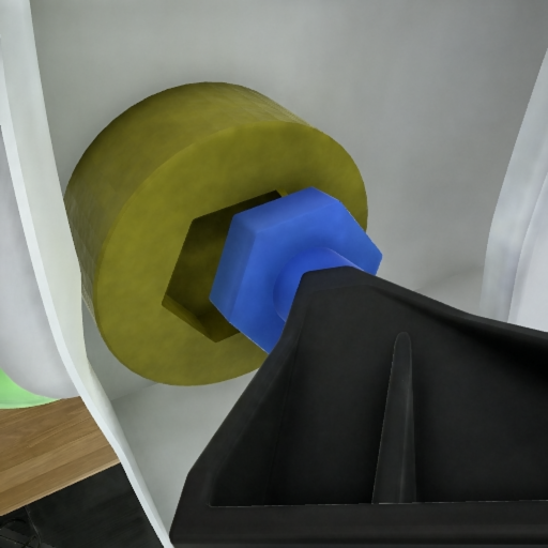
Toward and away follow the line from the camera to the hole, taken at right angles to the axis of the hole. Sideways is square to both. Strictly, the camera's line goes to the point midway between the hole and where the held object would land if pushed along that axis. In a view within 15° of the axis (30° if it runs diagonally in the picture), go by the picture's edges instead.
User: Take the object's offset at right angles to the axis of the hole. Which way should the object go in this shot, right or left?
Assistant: It should go left.
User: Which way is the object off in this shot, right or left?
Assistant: It's off to the right.
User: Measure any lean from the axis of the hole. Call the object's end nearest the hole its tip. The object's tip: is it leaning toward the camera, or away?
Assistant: away
